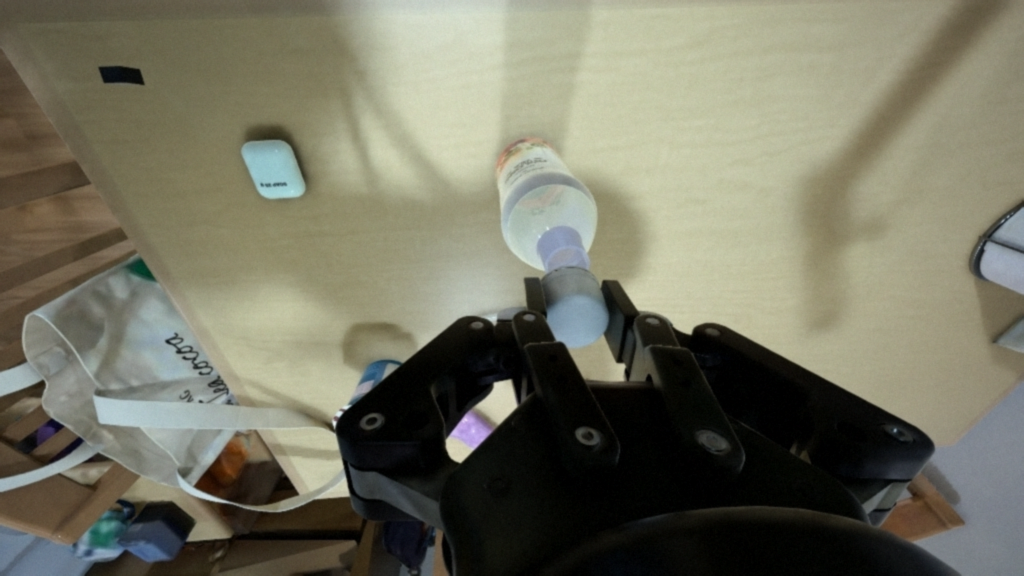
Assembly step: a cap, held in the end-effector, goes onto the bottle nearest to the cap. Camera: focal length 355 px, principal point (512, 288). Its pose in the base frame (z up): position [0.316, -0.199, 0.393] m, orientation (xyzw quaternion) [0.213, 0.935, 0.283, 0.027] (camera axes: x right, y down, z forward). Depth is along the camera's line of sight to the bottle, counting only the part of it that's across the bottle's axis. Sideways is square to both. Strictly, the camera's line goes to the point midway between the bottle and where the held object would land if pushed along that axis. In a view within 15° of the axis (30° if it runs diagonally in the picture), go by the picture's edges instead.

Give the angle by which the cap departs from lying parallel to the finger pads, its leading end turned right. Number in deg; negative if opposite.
0

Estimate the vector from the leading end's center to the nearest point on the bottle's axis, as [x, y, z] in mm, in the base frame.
[-5.2, 1.3, 0.0]

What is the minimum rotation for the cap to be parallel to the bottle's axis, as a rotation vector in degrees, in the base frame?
[-4, -3, 0]

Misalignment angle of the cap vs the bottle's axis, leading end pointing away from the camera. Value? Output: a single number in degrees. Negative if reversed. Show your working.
Leading end at (567, 293)
20 mm back along its center line: (573, 316)
If it were straight, that would be at (576, 318)
The difference has a component of 2.5 px toward the camera
At about 1.76 px/mm, that's 2.5 / 1.76 = 1.4 mm
Its rear end leans asin(1.4 / 20) = 4° that way, so its leading end points away from the camera
=> 4

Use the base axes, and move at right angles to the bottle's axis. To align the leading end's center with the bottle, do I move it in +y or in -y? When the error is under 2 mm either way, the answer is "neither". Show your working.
Move right ≈ 5.2 mm, along [-1.00, 0.03, 0.00]
Move away from the camera ≈ 1.1 mm, along [0.03, 1.00, 0.00]
y: 5.2 × 0.03 + 1.1 × 1.0 = 1.3 mm
=> neither

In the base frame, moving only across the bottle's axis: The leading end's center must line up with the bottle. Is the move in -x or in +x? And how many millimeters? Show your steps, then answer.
Move right ≈ 5.2 mm, along [-1.00, 0.03, 0.00]
Move away from the camera ≈ 1.1 mm, along [0.03, 1.00, 0.00]
x: 5.2 × -1.0 + 1.1 × 0.03 = -5.2 mm
=> -x, 5.2 mm
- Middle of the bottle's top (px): (567, 266)
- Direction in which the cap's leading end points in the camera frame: [0.00, -0.50, 0.87]
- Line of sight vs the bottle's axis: 32°
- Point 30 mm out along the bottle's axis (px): (580, 296)
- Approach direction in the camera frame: [-0.07, -0.54, 0.84]
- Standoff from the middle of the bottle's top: 25.2 mm
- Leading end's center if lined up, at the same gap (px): (577, 291)
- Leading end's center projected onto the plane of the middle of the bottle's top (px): (557, 268)
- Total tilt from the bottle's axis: 5°
